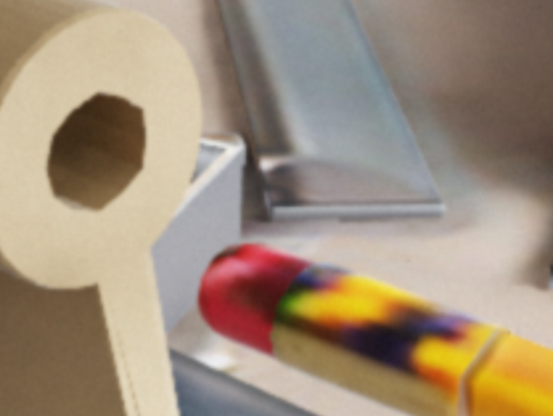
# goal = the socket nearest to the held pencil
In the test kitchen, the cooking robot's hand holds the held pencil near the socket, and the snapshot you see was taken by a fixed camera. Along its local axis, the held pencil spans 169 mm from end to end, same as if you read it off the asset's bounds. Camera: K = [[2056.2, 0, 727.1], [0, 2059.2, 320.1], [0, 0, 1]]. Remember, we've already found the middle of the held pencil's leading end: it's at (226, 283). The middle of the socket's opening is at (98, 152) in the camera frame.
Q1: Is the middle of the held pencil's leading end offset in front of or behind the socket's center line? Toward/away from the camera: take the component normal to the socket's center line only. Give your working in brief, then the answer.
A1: Leading end at (226, 283), socket at (98, 152)
Gap along the axis ≈ 12.2 mm
Pushed straight in, it lands at (102, 232)
Its miss has a component of 34.5 px away from the viewer
Scale that way ≈ 9.71 px/mm
Offset = 34.5 / 9.71 = 3.6 mm
Answer: behind
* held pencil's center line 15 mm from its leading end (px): (394, 350)
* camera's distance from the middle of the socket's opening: 15.5 cm
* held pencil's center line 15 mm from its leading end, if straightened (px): (391, 350)
